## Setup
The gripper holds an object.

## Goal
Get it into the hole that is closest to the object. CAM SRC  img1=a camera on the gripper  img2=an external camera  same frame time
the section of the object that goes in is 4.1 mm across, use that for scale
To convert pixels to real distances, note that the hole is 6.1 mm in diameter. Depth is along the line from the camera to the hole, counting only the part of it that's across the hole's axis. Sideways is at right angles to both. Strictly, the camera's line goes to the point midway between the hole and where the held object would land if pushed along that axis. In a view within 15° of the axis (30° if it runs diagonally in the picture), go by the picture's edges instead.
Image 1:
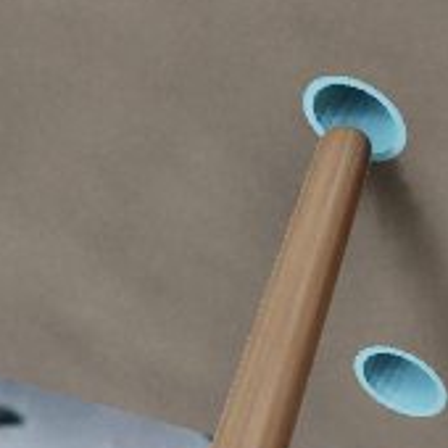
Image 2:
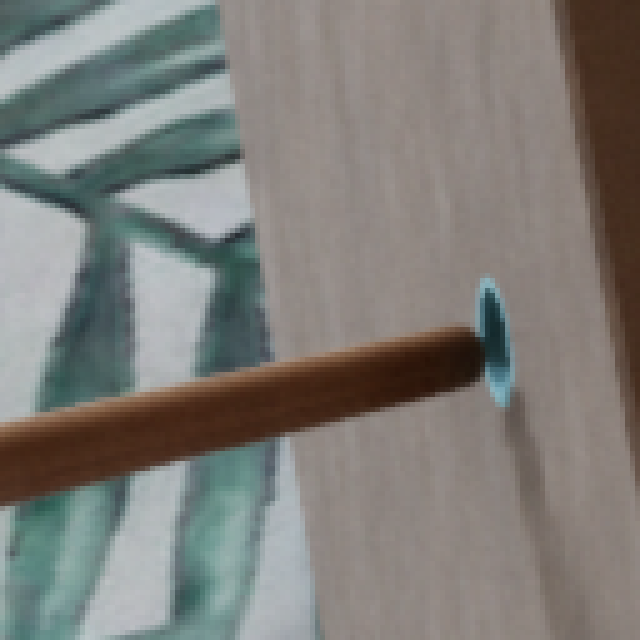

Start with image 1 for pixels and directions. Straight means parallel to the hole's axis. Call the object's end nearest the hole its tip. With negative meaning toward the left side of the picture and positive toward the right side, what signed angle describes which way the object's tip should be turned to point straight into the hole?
+12°

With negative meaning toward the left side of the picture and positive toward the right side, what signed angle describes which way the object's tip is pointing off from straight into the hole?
-12°

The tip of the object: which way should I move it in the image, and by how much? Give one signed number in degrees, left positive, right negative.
-12°
